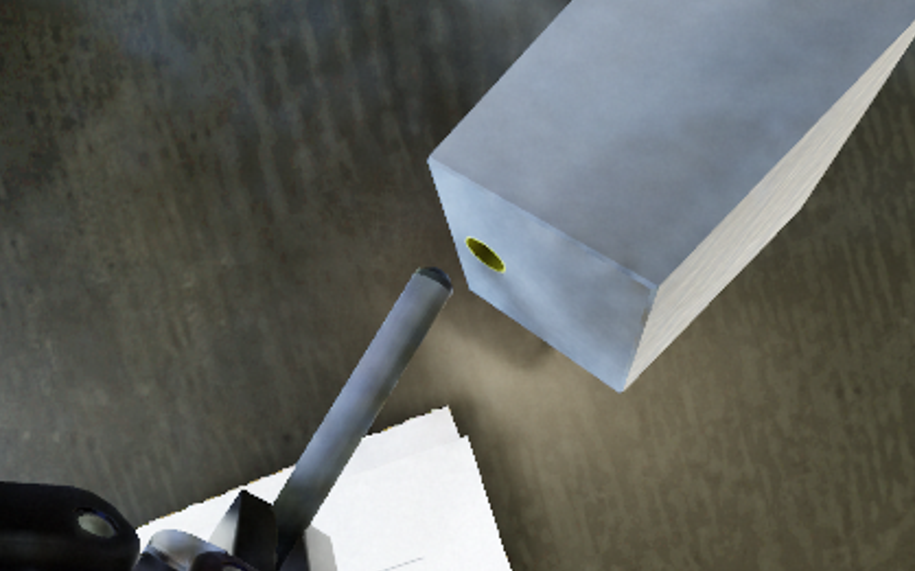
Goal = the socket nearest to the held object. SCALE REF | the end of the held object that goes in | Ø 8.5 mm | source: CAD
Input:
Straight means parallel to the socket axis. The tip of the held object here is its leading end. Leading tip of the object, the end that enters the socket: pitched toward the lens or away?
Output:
Away
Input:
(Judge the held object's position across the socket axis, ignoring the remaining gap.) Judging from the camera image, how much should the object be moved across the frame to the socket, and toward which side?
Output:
4.3 mm toward the right
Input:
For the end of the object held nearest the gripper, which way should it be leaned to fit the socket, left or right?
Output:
left
